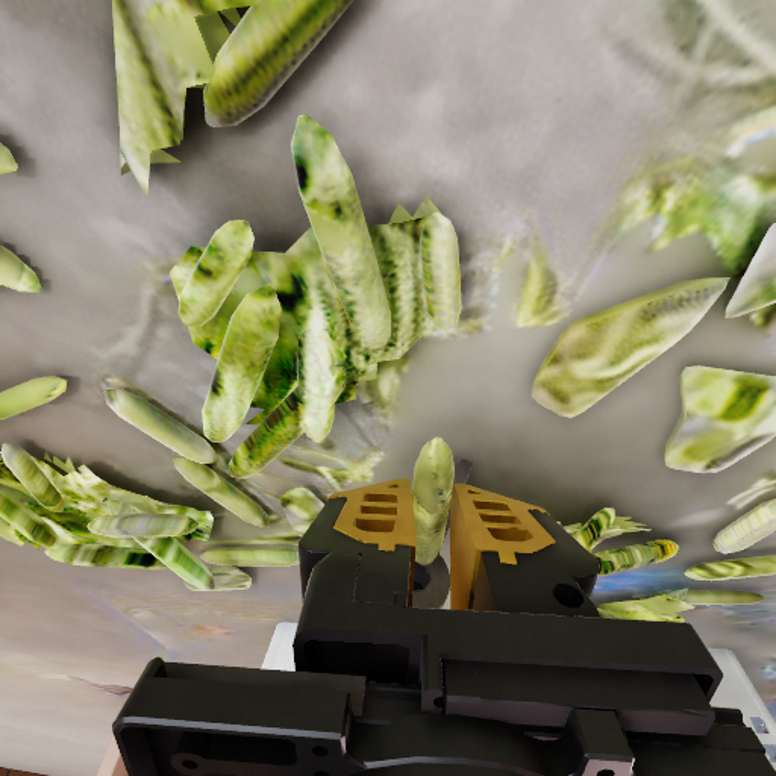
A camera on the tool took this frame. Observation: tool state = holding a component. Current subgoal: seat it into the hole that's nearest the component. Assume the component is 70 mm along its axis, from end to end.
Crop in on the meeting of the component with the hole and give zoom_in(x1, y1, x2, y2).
zoom_in(310, 470, 470, 630)
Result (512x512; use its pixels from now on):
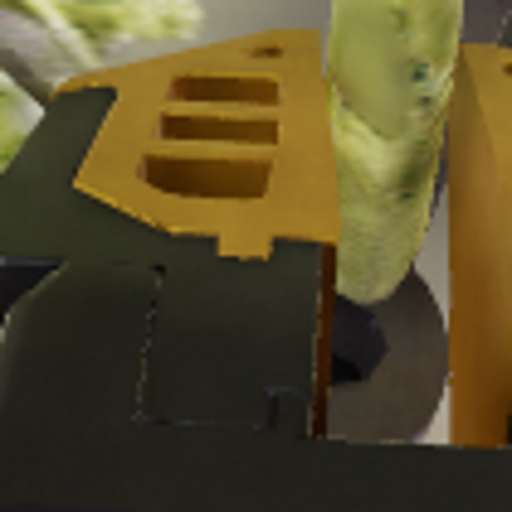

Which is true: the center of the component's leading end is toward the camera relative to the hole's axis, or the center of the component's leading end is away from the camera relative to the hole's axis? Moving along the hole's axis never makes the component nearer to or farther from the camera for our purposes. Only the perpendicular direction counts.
away

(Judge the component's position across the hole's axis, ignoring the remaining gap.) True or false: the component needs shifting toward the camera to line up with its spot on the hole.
True

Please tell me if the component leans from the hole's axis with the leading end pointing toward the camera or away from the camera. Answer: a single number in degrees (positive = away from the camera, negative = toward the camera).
-6

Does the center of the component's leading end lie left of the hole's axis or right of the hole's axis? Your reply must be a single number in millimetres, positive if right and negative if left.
2.2

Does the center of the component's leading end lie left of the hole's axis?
no

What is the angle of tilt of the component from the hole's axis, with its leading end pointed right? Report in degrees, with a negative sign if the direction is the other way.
5

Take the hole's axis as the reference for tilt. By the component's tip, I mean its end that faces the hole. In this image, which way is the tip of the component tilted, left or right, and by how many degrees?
Right, 5 degrees

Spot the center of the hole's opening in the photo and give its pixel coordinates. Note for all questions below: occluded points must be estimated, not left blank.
(329, 338)

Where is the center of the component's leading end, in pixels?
(359, 297)

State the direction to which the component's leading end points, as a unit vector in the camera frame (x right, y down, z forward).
[-0.03, 0.81, 0.59]

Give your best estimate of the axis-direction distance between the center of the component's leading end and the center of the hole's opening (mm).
1.3 mm

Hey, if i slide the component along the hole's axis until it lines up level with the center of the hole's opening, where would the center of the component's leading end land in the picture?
(358, 302)
